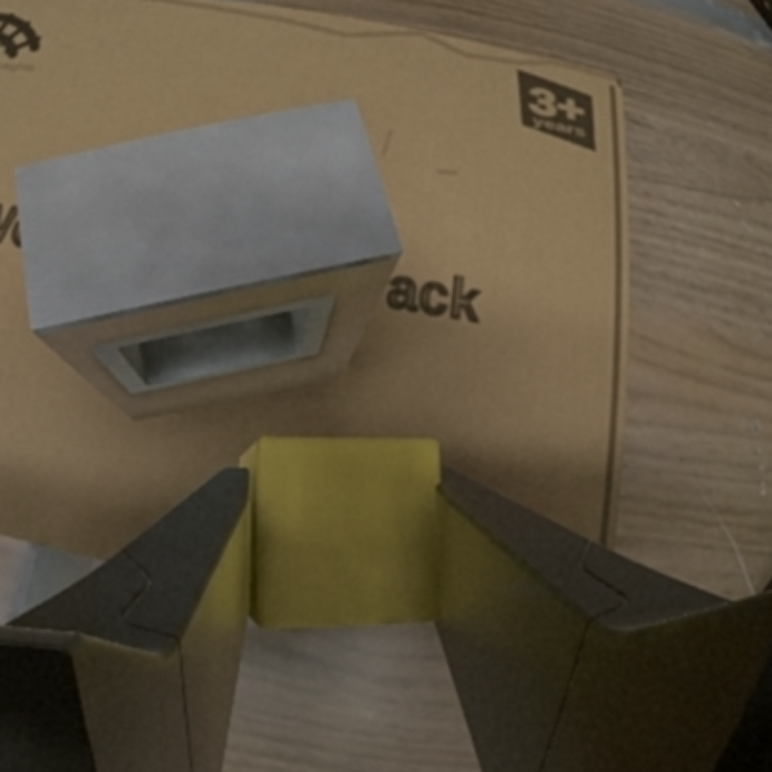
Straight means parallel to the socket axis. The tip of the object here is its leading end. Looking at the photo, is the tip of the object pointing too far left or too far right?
It's pointing too far right.

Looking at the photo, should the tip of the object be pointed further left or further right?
It should be pointed further left.

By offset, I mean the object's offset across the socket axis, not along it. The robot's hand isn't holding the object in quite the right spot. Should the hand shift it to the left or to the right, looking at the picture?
It should shift it to the left.

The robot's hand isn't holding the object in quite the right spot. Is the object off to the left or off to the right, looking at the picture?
It's off to the right.
